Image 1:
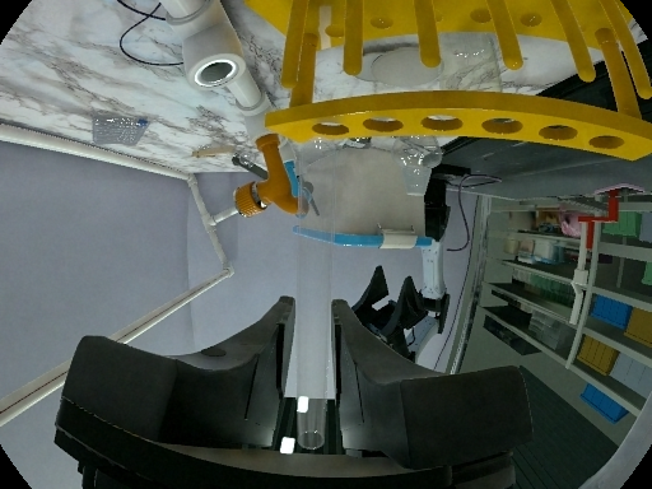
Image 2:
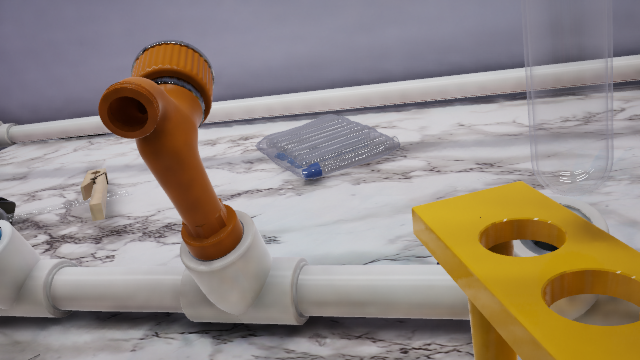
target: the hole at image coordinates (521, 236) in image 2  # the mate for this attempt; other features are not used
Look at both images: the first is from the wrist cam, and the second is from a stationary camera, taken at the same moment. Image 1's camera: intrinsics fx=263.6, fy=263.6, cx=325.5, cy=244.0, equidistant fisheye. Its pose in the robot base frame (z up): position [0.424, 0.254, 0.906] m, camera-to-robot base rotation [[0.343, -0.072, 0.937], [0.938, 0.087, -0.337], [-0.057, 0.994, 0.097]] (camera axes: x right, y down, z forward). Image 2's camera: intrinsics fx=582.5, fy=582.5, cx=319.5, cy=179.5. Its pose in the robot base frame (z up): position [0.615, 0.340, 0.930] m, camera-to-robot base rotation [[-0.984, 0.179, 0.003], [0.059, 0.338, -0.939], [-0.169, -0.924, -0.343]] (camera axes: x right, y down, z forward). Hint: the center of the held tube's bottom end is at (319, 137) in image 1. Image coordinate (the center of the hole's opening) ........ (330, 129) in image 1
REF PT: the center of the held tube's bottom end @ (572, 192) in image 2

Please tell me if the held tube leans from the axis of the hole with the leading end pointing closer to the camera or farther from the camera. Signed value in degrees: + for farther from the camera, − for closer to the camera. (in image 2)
1
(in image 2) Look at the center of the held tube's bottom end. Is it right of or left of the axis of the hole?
right
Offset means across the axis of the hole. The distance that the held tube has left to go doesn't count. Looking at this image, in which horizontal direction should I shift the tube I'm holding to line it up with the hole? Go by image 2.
To the left.
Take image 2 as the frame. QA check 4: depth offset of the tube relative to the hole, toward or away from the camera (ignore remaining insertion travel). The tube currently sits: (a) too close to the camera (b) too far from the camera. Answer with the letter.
b
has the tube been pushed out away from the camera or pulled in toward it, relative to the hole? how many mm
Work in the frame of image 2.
pushed out away from the camera, 6.1 mm
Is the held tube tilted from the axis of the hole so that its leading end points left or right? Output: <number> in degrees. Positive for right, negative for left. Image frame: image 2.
1
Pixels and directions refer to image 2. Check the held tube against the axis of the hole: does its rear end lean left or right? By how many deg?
left, 1°
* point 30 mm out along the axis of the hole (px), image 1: (327, 178)
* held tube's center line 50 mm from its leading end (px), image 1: (315, 230)
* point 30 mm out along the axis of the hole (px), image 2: (515, 129)
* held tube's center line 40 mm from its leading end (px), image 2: (566, 41)
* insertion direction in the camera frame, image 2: [0.17, 0.92, 0.34]
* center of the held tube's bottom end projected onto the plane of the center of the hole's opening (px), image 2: (573, 225)
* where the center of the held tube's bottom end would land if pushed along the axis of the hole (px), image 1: (320, 121)
